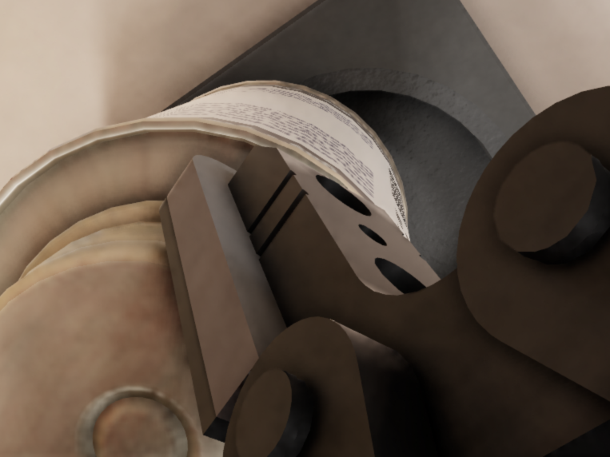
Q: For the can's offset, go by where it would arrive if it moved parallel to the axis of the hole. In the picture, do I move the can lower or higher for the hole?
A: Move it lower in the picture.

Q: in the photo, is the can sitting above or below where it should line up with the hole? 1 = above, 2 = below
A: 1

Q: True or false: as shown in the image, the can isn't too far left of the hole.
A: False

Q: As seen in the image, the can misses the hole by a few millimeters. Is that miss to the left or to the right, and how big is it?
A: To the left, 23.4 mm
